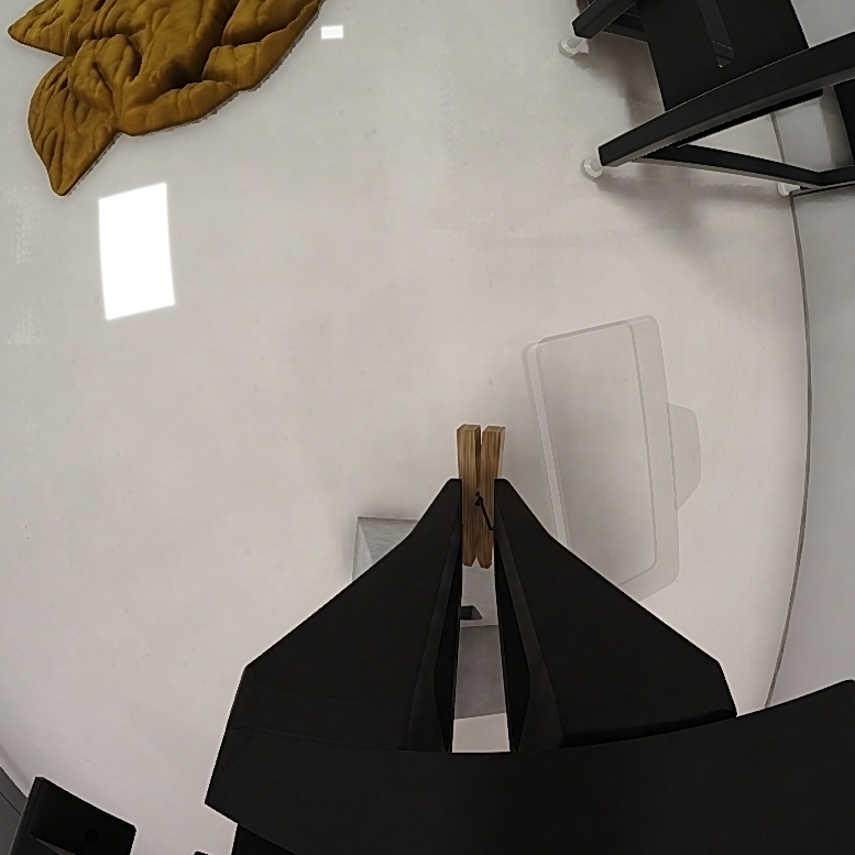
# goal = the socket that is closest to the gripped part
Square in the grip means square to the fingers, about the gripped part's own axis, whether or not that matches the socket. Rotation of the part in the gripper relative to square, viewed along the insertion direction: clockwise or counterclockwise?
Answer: Clockwise
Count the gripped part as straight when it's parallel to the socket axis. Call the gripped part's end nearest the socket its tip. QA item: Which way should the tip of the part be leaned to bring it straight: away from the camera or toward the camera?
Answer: The tip should be leaned 7° toward the camera.
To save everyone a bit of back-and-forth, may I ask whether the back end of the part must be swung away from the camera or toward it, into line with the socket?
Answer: Away
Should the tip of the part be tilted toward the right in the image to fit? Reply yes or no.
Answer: no
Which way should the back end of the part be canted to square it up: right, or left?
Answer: It should be canted right.
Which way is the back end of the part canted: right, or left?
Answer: It's canted left.
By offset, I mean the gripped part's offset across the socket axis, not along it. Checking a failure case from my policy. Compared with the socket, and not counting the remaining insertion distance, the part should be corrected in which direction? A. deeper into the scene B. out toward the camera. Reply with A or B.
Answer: A
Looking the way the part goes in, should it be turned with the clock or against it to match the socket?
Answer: Against it
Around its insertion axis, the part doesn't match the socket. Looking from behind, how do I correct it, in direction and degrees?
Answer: Counter-clockwise by 33°
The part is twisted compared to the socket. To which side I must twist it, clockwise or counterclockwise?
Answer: Counterclockwise
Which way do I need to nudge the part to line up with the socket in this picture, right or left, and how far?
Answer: Left, 2.1 mm
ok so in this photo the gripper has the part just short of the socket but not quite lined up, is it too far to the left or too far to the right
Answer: too far to the right
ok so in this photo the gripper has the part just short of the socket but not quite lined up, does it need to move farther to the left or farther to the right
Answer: farther to the left
